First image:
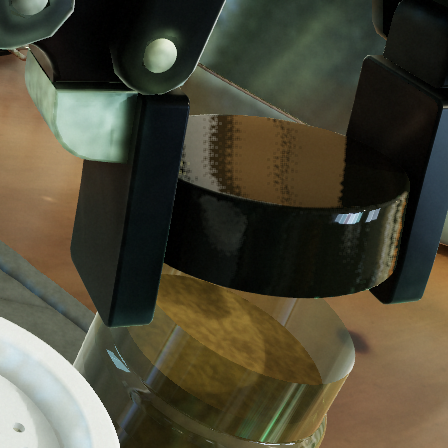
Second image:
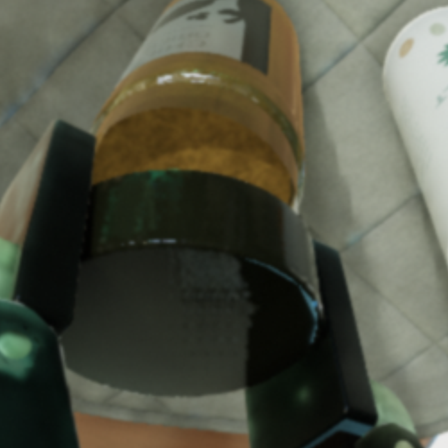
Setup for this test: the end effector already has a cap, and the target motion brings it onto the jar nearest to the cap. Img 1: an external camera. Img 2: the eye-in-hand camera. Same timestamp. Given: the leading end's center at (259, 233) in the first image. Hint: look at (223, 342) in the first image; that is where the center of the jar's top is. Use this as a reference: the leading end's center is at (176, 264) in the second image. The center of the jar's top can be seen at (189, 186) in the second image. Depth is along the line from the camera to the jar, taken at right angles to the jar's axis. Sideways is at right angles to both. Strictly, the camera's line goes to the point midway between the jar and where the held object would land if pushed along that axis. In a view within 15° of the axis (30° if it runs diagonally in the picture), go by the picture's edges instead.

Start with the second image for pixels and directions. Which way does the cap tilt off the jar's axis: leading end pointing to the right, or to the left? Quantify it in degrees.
10° left
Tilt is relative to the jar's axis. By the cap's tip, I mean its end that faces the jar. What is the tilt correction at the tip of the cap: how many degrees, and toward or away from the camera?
14° away from the camera
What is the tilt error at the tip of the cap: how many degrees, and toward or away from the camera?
14° toward the camera
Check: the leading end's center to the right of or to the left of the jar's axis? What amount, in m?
0.001 m right
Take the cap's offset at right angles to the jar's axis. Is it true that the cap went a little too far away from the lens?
Yes
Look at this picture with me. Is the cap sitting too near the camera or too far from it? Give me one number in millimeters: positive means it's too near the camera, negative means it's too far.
-3 mm
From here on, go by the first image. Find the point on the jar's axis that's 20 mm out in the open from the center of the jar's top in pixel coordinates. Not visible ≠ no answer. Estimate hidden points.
(273, 245)
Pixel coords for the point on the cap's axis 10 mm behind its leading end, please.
(267, 176)
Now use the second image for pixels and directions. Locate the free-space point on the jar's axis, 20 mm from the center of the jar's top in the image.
(173, 248)
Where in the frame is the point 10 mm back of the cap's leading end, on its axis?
(174, 315)
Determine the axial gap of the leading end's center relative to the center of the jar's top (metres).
0.021
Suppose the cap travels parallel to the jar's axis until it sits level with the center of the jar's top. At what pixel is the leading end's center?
(192, 199)
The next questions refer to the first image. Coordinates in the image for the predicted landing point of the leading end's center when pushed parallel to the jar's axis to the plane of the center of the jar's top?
(208, 333)
